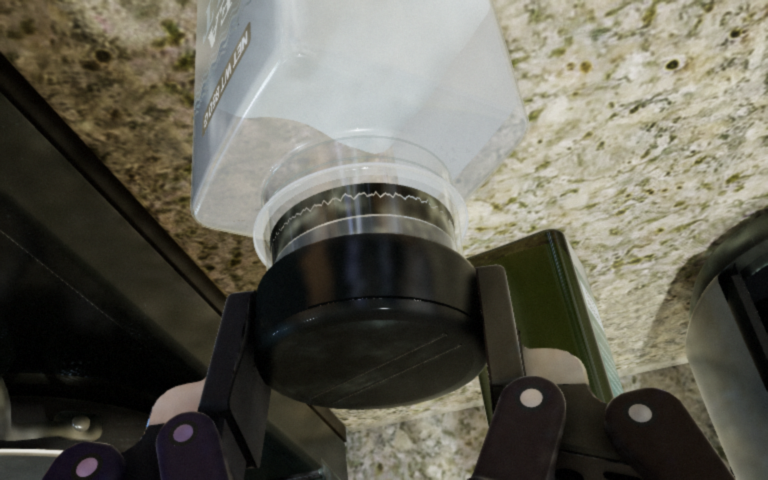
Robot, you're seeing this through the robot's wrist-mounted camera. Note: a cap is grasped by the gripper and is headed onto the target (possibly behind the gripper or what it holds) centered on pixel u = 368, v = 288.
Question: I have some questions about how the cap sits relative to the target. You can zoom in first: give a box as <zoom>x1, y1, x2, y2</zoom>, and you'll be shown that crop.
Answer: <zoom>230, 110, 600, 480</zoom>
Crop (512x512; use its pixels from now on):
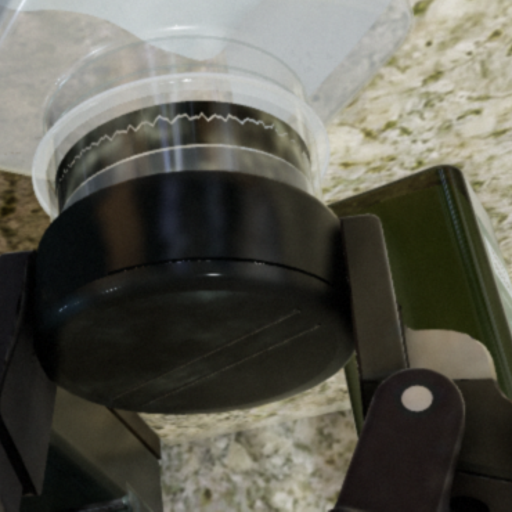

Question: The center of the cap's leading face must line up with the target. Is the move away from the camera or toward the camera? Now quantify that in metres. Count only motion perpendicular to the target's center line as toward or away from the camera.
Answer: toward, 0.0002 m

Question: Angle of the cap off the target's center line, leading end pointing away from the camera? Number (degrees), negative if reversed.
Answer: 0

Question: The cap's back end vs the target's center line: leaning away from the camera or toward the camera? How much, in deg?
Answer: 0 degrees

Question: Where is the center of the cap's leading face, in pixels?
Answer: [192, 255]

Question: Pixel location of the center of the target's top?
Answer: [191, 246]

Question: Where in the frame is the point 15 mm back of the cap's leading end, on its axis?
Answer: [196, 332]

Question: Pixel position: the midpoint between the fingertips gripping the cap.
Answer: [196, 260]

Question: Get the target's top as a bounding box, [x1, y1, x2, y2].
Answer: [54, 168, 327, 310]

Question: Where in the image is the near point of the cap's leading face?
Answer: [182, 168]

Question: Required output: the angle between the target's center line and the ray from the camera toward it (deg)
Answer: 60 degrees

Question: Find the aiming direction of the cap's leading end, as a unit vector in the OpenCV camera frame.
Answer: [-0.06, -0.83, 0.56]

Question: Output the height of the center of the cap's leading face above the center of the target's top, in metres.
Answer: 0.0018 m

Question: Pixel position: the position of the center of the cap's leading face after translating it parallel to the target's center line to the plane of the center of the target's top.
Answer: [191, 247]

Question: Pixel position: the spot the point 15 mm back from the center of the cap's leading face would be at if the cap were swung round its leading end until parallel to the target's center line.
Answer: [202, 332]

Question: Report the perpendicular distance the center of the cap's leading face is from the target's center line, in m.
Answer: 0.0002 m
